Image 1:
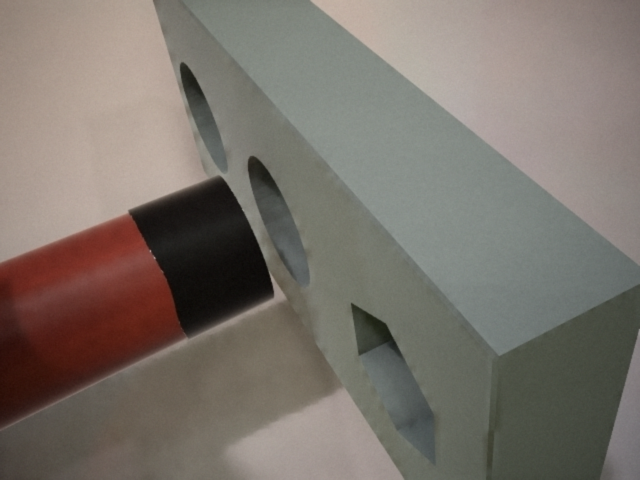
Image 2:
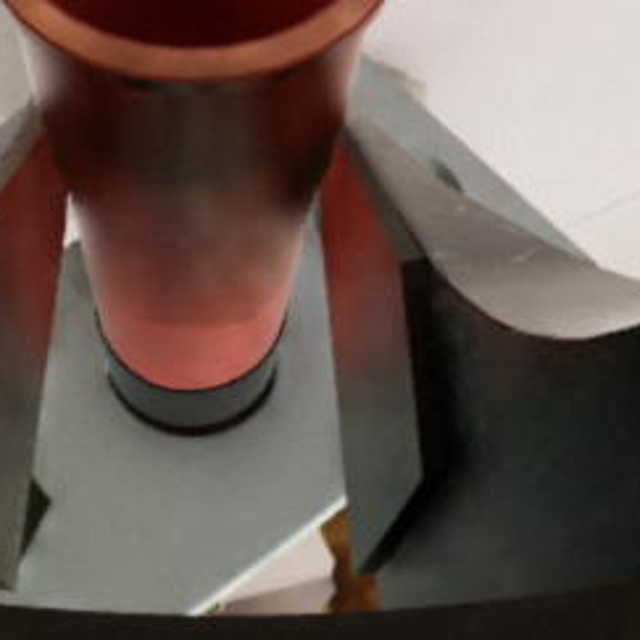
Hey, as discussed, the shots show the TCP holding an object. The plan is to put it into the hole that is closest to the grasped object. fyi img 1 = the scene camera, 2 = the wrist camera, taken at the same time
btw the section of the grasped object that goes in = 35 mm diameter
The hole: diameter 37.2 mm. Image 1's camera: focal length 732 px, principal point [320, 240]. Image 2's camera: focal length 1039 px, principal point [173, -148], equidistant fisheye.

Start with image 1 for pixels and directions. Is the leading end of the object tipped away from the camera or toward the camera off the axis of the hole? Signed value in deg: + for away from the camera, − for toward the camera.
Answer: -1
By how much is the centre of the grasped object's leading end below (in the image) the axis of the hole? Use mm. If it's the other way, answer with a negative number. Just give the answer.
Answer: 0
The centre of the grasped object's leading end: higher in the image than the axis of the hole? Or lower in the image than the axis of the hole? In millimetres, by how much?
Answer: 0 mm
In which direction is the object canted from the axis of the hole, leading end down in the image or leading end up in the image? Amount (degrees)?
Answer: up, 1°
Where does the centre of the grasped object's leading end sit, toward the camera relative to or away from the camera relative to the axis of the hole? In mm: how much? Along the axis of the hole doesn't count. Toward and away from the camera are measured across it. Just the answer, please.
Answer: toward, 2 mm
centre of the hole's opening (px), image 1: [277, 222]
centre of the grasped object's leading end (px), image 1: [245, 237]
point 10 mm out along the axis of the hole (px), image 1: [242, 237]
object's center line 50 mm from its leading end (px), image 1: [55, 320]
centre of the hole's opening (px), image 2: [192, 355]
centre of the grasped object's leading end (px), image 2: [190, 348]
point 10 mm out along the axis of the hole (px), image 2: [193, 340]
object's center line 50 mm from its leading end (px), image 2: [191, 240]
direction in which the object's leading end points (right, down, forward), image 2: [0.01, 0.75, 0.66]
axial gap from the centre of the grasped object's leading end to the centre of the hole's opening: 10 mm
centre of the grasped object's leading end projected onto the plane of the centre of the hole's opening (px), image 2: [190, 363]
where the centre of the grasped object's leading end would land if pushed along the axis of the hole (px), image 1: [279, 222]
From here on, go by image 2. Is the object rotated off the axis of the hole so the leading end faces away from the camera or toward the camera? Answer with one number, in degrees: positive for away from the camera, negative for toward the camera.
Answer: -1
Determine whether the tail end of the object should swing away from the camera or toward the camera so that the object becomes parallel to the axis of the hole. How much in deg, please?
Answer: toward, 1°
